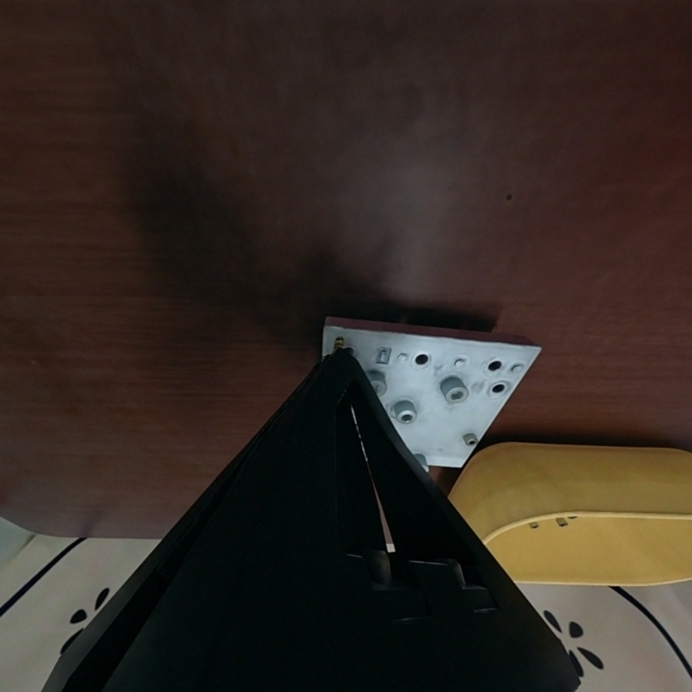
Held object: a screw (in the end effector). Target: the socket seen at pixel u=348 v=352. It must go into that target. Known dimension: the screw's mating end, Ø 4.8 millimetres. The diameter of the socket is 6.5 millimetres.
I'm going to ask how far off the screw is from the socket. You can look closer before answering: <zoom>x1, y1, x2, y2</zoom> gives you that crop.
<zoom>270, 280, 370, 380</zoom>
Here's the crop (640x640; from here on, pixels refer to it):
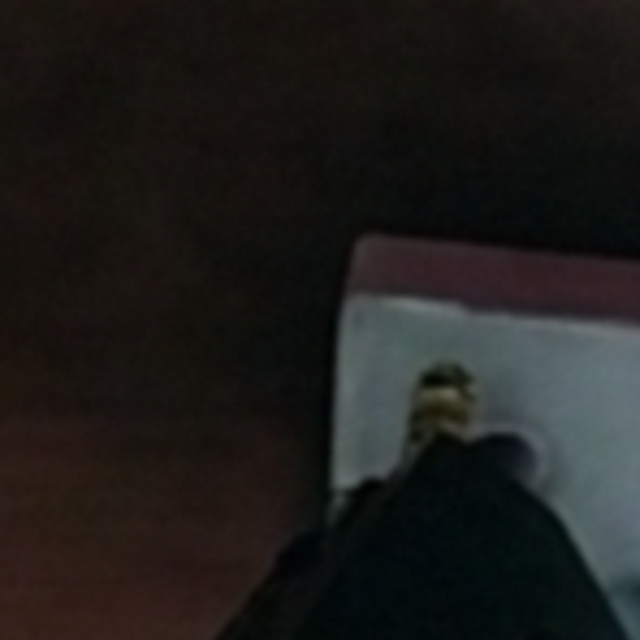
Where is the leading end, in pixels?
[445, 380]
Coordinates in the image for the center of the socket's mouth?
[499, 468]
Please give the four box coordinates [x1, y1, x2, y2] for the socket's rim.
[459, 434, 539, 500]
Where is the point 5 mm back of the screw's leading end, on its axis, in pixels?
[440, 418]
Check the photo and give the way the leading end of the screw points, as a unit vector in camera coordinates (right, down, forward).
[0.06, -0.59, 0.80]
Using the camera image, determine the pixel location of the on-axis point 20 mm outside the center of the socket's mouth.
[498, 626]
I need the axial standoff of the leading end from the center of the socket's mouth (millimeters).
0.8
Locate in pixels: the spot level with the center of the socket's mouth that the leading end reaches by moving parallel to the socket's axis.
[446, 375]
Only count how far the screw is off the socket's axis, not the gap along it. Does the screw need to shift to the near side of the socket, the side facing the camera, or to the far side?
far
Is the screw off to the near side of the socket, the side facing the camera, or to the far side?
near
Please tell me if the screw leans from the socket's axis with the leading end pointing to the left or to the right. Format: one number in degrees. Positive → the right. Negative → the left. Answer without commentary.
2.6
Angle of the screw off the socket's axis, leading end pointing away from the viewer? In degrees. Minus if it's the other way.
-5.3
